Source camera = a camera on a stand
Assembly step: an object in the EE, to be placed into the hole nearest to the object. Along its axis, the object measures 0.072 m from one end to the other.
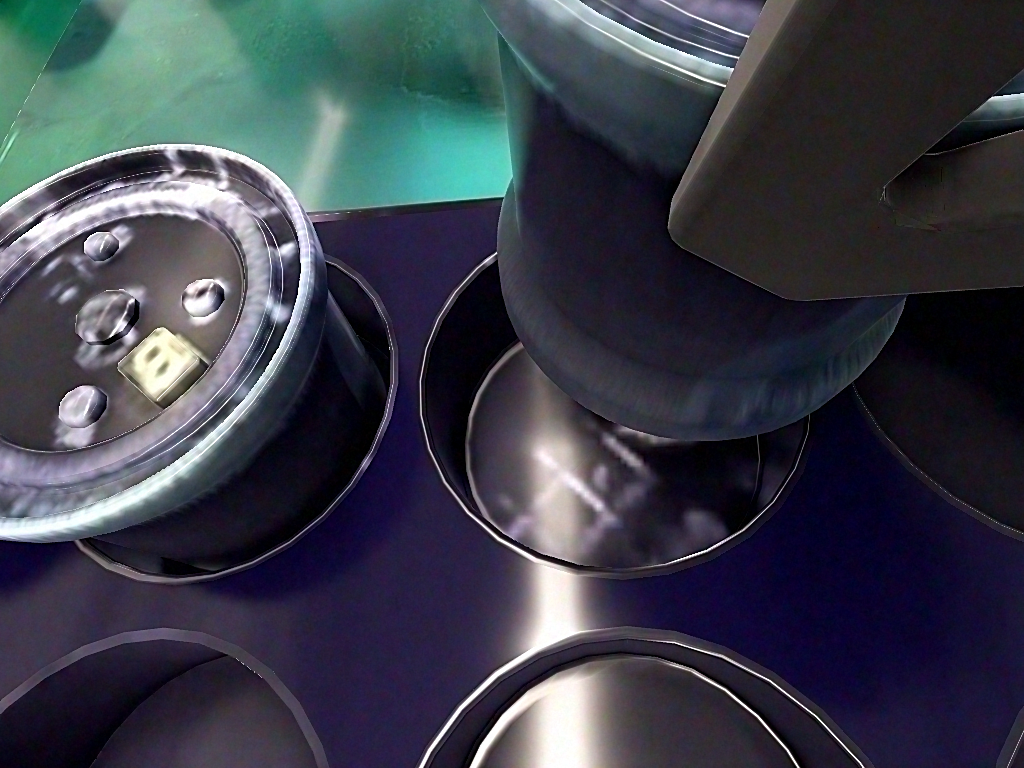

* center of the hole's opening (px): (606, 372)
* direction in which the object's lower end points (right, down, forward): [0.05, 0.37, 0.93]
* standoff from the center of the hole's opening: 7.5 mm
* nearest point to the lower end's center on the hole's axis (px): (607, 352)

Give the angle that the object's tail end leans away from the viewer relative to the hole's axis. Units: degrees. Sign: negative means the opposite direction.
-4

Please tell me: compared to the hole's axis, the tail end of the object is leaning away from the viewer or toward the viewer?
toward

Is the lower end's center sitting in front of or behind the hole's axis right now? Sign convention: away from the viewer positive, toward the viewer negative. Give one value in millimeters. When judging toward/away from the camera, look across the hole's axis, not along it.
20.7

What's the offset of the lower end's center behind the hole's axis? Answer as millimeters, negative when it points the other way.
20.7
